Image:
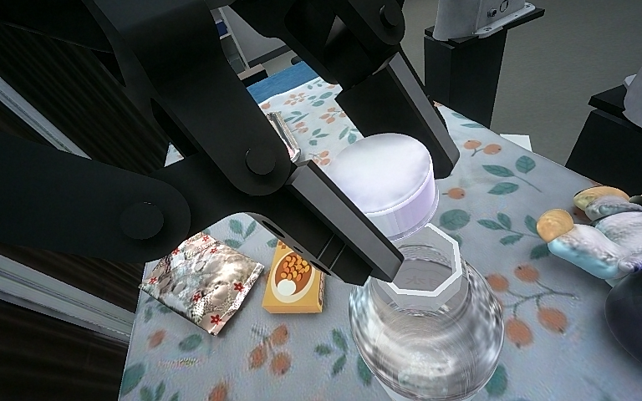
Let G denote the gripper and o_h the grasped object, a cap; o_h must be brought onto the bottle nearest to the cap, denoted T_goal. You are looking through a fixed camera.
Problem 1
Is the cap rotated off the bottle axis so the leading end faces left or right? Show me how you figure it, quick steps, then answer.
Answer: Leading end at (382, 199)
10 mm back along its center line: (374, 178)
If it were straight, that would be at (378, 175)
The difference has a component of 3.6 px left
At about 3.65 px/mm, that's 3.6 / 3.65 = 1.0 mm
Its top leans asin(1.0 / 10) = 6° that way, so its leading end points right
=> right
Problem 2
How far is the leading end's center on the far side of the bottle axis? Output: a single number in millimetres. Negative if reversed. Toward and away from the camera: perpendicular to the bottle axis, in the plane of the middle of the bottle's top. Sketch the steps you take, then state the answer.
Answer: Leading end at (382, 199), bottle at (414, 255)
Gap along the axis ≈ 12.3 mm
Pushed straight on, it lands at (387, 223)
Its miss has a component of 34.4 px away from the camera
Scale that way ≈ 2.64 px/mm
Offset = 34.4 / 2.64 = 13.0 mm
=> 13.0
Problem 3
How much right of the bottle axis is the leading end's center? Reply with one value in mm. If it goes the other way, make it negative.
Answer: -6.9
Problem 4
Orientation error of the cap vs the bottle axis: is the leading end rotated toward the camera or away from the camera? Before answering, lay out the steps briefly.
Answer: Leading end at (382, 199)
10 mm back along its center line: (374, 178)
If it were straight, that would be at (378, 175)
The difference has a component of 1.4 px toward the camera
At about 2.42 px/mm, that's 1.4 / 2.42 = 0.6 mm
Its top leans asin(0.6 / 10) = 3° that way, so its leading end points away from the camera
=> away
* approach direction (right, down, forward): [0.29, 0.66, 0.69]
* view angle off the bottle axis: 30 degrees
